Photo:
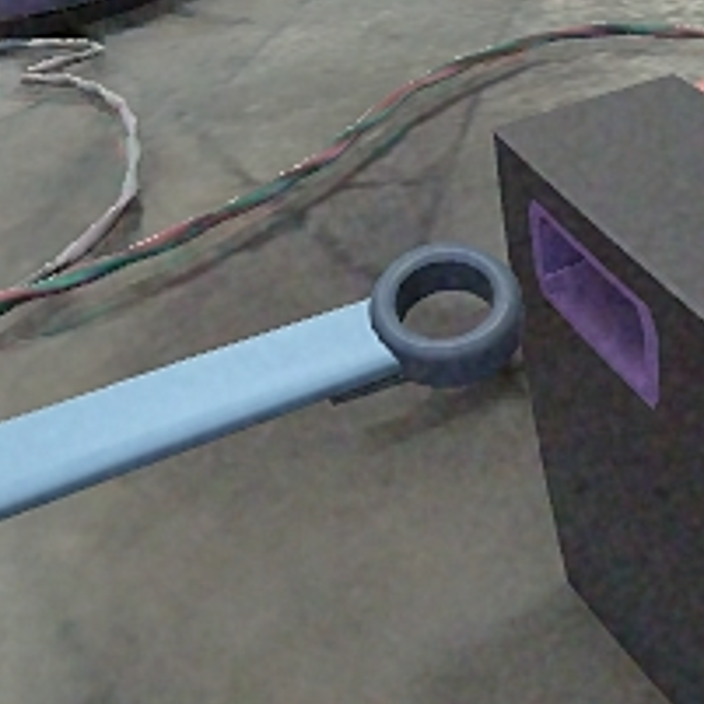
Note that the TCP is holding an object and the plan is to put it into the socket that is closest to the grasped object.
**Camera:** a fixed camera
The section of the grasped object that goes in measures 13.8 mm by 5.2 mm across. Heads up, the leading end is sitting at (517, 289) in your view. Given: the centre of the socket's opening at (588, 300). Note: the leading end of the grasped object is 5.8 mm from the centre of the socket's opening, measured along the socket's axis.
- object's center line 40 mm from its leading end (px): (105, 432)
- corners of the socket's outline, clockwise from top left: (537, 210), (643, 312), (647, 395), (545, 290)
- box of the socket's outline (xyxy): [537, 210, 647, 395]
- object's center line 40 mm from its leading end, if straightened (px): (107, 463)
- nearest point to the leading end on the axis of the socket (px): (534, 323)
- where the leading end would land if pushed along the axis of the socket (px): (571, 267)
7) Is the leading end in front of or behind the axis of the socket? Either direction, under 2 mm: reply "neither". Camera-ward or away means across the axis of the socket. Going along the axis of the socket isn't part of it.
neither
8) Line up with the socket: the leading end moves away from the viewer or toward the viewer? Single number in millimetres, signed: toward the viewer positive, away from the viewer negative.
+1
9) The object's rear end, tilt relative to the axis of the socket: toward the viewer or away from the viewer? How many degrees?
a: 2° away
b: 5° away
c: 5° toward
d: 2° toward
b
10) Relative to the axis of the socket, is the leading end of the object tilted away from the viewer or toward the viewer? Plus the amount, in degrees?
toward, 5°
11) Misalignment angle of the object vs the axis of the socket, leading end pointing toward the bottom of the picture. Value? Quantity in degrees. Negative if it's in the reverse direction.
+4
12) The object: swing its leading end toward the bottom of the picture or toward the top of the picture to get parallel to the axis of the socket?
up
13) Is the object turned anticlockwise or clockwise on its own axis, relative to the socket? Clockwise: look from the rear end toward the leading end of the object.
clockwise
